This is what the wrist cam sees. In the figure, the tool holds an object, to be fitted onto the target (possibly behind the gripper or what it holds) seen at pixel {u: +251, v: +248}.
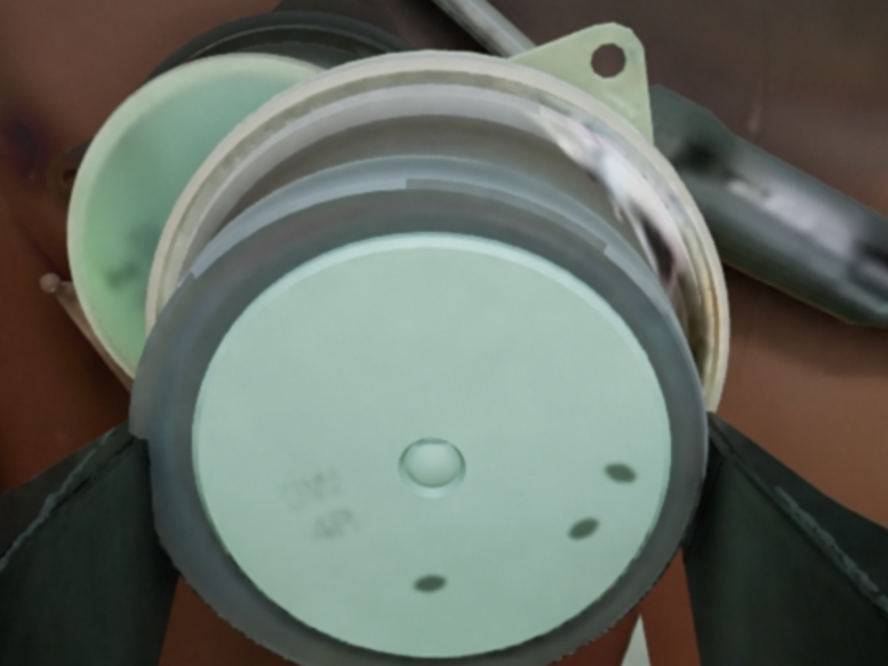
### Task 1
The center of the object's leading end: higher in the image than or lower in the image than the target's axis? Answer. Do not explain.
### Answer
lower
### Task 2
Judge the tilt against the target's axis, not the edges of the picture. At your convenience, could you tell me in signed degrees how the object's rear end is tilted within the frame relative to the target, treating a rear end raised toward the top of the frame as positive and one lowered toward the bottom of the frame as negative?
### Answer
-13°
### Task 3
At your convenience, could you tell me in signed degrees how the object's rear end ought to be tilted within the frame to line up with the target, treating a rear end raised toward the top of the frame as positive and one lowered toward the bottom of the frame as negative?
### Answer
+13°
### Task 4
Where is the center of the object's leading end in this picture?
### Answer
[439, 337]
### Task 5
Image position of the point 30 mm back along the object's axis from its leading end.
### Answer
[431, 442]
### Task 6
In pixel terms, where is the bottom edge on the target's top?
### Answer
[258, 430]
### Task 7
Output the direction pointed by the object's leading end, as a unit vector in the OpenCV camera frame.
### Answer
[-0.01, -0.42, 0.91]
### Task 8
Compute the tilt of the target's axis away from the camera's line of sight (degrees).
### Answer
12°
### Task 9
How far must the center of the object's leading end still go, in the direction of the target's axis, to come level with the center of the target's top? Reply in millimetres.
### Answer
Can't tell exactly from nearly end-on: probably 8 to 28 mm. A look from the side would settle it.
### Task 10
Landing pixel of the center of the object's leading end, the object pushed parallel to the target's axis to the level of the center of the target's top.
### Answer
[445, 316]
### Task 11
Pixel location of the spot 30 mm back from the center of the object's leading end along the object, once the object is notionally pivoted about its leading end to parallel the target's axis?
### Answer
[428, 383]
